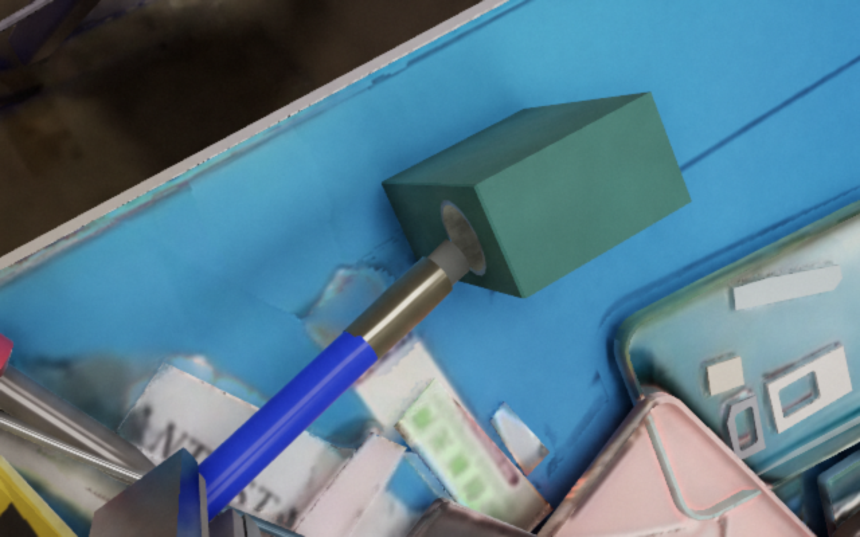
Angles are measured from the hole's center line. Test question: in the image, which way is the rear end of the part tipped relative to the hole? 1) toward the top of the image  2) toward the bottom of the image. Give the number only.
2

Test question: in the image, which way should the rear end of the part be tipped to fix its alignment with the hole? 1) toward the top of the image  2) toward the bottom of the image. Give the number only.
1

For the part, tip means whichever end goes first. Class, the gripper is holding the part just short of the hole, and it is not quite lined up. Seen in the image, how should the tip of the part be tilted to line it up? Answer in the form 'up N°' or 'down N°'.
down 13°

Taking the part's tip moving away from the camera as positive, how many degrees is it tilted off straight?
4°

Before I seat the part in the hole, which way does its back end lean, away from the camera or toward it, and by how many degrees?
Toward the camera, by 4 degrees.

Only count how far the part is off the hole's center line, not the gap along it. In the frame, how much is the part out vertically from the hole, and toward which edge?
2.5 mm, toward the bottom edge

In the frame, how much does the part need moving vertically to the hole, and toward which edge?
2.5 mm, toward the top edge
